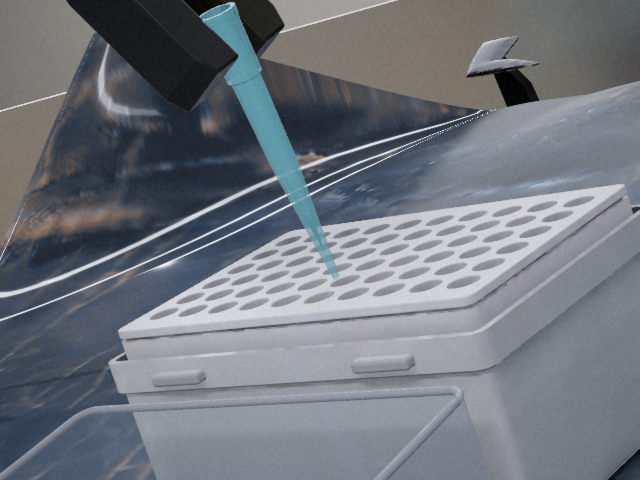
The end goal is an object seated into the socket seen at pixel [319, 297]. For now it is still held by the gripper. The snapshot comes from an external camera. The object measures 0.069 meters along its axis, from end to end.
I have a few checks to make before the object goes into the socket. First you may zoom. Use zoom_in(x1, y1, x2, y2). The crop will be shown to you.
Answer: zoom_in(230, 140, 410, 320)
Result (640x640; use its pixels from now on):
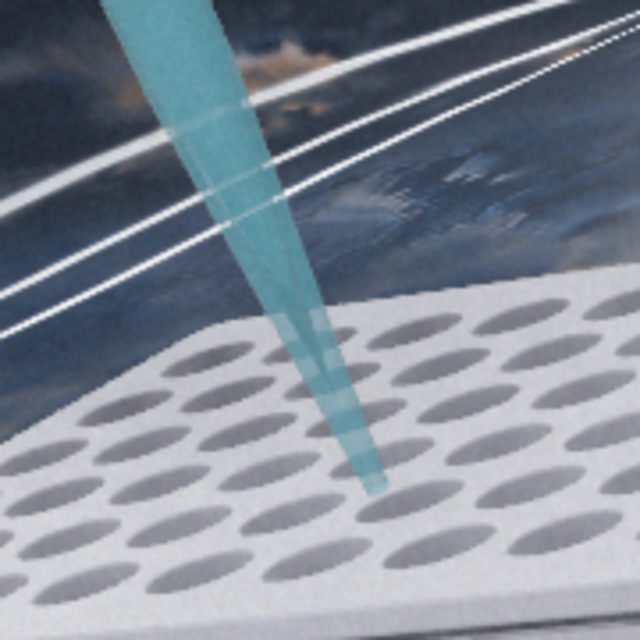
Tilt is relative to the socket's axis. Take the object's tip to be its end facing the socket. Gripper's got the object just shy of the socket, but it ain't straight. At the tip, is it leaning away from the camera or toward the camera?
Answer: Away
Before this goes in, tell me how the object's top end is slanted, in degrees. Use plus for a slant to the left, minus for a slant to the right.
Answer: +6°
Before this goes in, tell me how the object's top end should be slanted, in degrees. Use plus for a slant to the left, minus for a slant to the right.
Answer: -6°
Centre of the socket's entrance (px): (316, 558)
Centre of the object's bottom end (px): (378, 490)
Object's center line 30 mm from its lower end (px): (199, 94)
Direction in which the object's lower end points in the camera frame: [0.39, 0.85, 0.35]
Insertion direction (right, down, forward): [0.30, 0.93, 0.20]
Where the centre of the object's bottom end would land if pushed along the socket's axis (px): (393, 537)
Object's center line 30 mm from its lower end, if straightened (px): (240, 61)
